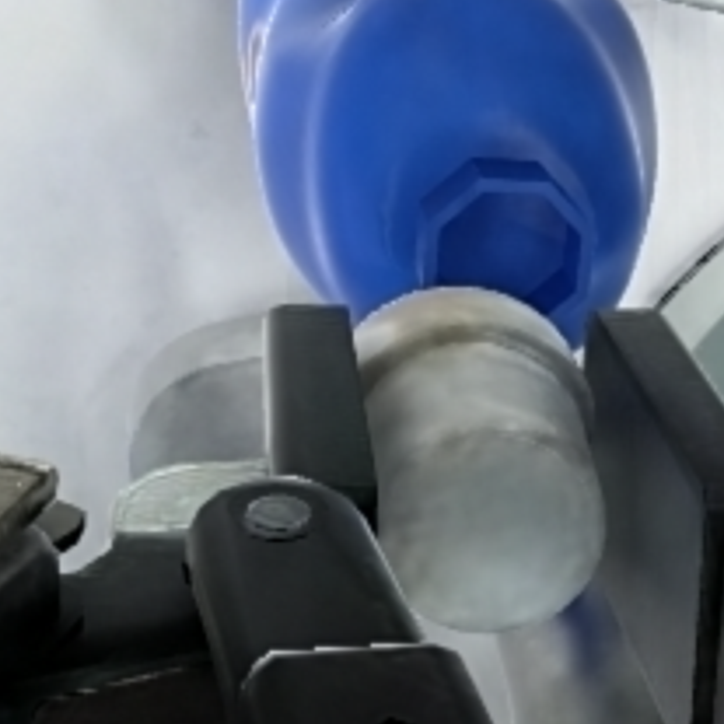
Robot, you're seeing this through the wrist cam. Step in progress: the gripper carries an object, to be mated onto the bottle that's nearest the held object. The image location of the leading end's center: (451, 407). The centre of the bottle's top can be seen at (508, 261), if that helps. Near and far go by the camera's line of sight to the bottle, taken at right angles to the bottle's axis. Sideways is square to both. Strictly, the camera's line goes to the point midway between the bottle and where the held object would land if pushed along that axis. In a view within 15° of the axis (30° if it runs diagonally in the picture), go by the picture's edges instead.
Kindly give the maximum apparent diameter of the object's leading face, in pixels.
265 px

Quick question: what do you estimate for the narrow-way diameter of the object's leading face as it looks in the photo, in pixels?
242 px

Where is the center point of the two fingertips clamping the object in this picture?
(459, 406)

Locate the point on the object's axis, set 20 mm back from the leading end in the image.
(483, 511)

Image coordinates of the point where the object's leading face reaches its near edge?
(406, 291)

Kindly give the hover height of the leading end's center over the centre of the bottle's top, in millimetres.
31.4 mm

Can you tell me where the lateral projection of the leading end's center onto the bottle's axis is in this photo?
(562, 380)

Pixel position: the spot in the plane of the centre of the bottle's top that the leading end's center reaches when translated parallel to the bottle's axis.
(414, 285)

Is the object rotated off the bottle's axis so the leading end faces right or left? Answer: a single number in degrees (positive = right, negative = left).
0

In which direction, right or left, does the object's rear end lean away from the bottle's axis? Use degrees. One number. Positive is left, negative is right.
0
